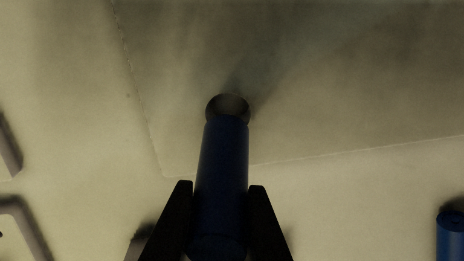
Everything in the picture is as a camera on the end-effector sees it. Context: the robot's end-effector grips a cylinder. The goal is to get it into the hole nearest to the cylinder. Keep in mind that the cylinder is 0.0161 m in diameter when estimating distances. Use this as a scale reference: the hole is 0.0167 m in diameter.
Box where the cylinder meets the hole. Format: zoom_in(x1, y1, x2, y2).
zoom_in(120, 0, 380, 260)
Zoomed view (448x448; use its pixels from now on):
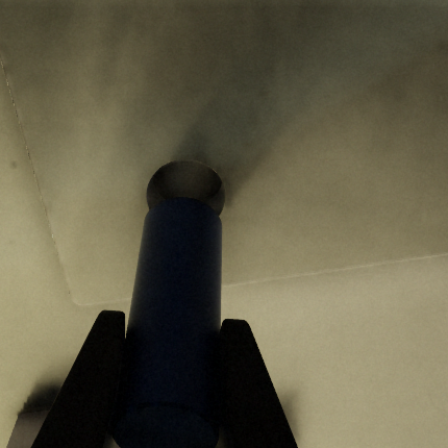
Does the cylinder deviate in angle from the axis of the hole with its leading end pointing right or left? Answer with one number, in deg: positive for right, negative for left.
0
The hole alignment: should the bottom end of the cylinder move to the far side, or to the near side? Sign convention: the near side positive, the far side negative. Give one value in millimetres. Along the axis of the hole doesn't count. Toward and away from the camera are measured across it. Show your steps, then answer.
Leading end at [183, 226], hole at [185, 196]
Gap along the axis ≈ 9.0 mm
Pushed straight in, it lands at [184, 209]
Its miss has a component of 12.6 px to the far side
Scale that way ≈ 4.25 px/mm
Offset = 12.6 / 4.25 = 3.0 mm
Final answer: +3.0
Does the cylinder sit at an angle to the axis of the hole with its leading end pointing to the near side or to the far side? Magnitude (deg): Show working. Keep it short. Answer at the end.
If it were straight, the cylinder would be seen about 25° from end-on
It's seen about 40° from end-on
Its tail end leans 40 - 25 = 15° to the far side, so its leading end points to the near side
Final answer: 15° to the near side
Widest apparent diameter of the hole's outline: 78 px
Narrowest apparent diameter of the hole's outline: 72 px
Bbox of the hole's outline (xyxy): [146, 159, 224, 231]
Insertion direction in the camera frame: [0.02, -0.42, 0.91]
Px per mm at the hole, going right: 4.6
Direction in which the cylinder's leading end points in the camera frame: [0.04, -0.63, 0.77]
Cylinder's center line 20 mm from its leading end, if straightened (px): [179, 274]
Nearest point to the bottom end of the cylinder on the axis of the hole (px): [184, 213]
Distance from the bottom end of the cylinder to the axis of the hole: 3.0 mm
